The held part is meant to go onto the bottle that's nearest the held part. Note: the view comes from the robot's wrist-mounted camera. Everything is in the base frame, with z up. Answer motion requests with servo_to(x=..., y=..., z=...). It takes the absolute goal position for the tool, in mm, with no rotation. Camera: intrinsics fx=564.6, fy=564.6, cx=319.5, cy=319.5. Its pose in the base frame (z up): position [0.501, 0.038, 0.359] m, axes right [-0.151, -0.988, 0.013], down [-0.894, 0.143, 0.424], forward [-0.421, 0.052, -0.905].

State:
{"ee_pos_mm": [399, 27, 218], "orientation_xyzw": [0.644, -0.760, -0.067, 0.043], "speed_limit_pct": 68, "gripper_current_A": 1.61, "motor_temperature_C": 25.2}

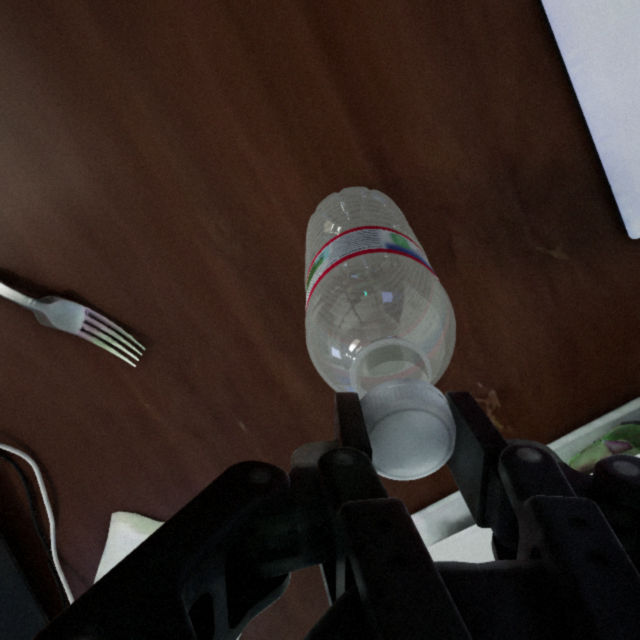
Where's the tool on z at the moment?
218 mm
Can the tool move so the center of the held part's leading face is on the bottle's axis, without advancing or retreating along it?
servo_to(x=391, y=26, z=218)
